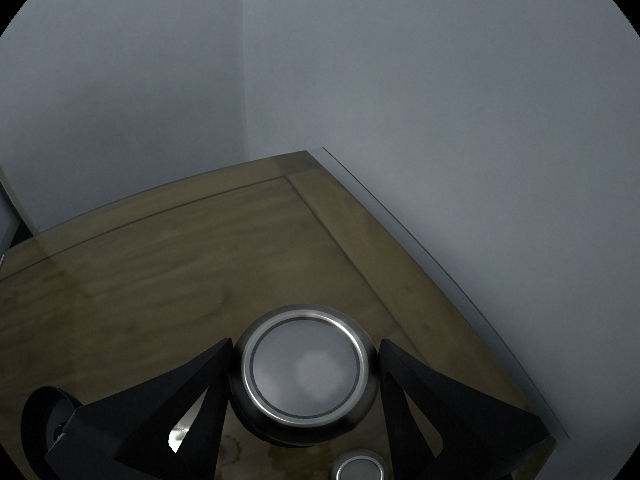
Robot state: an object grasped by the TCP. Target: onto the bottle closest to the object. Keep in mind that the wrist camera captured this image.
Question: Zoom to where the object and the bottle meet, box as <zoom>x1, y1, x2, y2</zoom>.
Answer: <zoom>170, 230, 420, 480</zoom>
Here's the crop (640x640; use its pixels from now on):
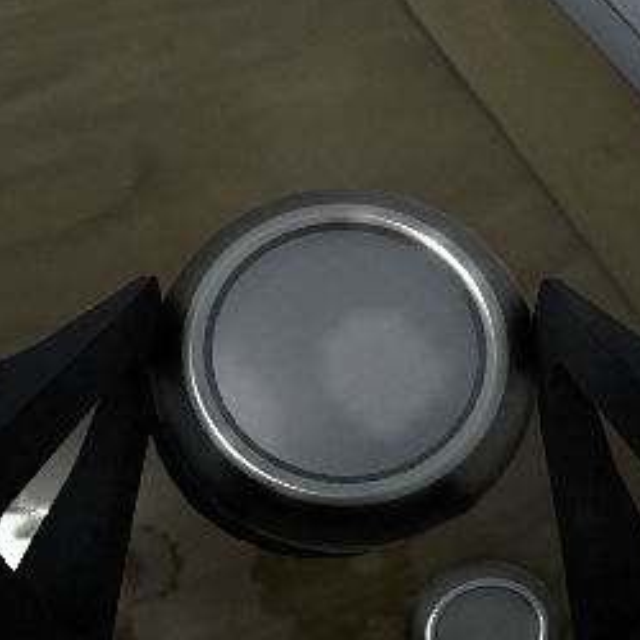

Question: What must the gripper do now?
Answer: Shift the object 4.2 mm to the left and 3.8 mm toward the bottom of the picture. Then guide it straight on.

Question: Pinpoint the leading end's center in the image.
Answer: (345, 365)

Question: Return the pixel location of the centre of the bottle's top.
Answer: (318, 387)

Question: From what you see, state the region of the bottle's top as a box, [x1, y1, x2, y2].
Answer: [143, 231, 494, 560]

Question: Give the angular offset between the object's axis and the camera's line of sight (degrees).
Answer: 15

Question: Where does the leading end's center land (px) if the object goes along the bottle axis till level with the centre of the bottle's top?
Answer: (345, 367)

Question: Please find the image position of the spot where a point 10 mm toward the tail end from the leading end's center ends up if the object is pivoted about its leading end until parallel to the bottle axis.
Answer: (346, 350)
